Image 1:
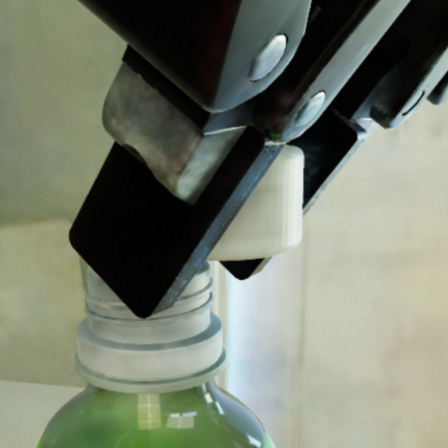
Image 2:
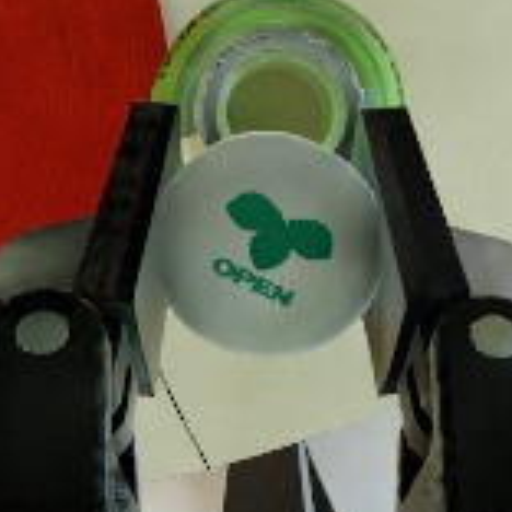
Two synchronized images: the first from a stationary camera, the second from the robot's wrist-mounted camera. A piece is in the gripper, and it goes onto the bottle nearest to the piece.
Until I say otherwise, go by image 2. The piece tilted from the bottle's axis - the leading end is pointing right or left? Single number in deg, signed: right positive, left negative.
-1
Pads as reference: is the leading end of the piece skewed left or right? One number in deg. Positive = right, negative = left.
0
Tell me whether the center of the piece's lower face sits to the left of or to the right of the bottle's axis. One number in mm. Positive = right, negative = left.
-2.4
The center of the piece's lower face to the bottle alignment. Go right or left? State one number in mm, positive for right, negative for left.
2.4
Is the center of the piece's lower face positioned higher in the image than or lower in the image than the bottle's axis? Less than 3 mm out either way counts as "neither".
lower
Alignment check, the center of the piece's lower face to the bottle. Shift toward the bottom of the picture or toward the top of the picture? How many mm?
up, 17.7 mm
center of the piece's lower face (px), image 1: [216, 243]
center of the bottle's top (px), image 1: [148, 265]
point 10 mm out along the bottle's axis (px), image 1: [146, 216]
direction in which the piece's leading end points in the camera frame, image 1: [0.03, 0.96, 0.26]
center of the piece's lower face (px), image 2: [266, 228]
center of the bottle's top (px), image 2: [281, 112]
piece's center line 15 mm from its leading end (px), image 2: [268, 248]
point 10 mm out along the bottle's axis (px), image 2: [283, 111]
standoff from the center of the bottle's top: 6.8 mm
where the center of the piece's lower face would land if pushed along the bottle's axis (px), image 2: [266, 221]
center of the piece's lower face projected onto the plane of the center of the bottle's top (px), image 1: [216, 279]
